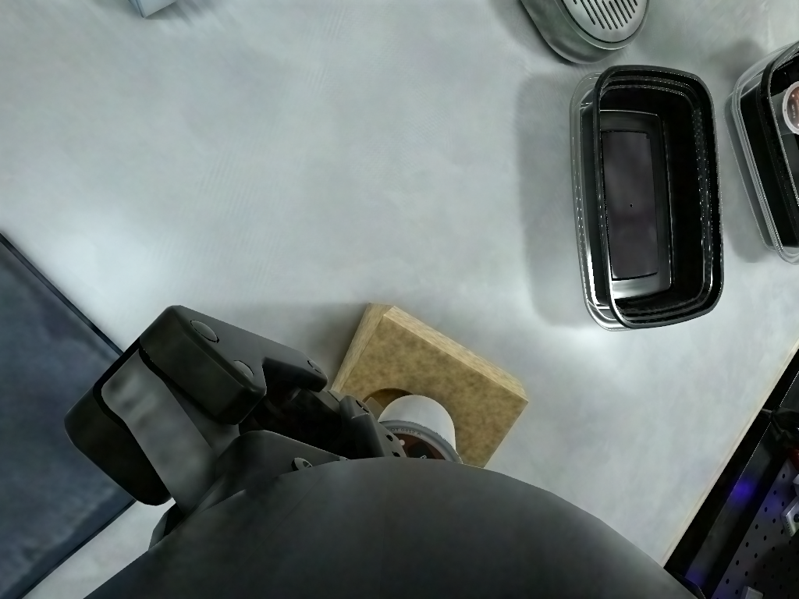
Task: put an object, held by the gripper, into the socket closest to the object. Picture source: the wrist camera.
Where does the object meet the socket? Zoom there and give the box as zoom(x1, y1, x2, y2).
zoom(300, 240, 560, 500)
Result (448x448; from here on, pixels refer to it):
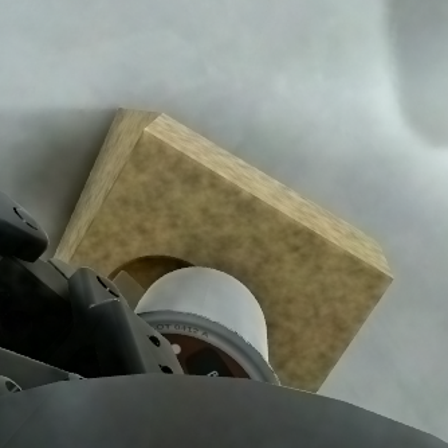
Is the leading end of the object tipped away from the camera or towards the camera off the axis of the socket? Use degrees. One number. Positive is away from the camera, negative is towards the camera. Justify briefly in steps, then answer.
Leading end at (200, 328)
20 mm back along its center line: (190, 363)
If it were straight, that would be at (192, 363)
The difference has a component of 1.3 px away from the camera
At about 3.64 px/mm, that's 1.3 / 3.64 = 0.4 mm
Its back end leans asin(0.4 / 20) = 1° that way, so its leading end points towards the camera
Answer: -1
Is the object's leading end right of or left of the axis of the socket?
Right
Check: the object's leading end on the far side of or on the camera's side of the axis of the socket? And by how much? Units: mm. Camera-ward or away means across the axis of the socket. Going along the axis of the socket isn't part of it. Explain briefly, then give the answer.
Leading end at (200, 328), socket at (160, 323)
Gap along the axis ≈ 19.1 mm
Pushed straight in, it lands at (207, 300)
Its miss has a component of 37.6 px towards the camera
Scale that way ≈ 3.01 px/mm
Offset = 37.6 / 3.01 = 12.5 mm
Answer: 12.5 mm to the camera's side
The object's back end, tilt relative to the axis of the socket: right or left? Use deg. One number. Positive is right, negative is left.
-1
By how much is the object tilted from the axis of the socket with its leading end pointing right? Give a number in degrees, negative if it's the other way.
1
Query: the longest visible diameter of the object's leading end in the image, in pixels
133
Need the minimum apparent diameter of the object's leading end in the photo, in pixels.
121
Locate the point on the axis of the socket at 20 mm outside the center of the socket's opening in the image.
(149, 354)
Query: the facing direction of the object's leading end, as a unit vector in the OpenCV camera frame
[0.17, -0.14, 0.97]
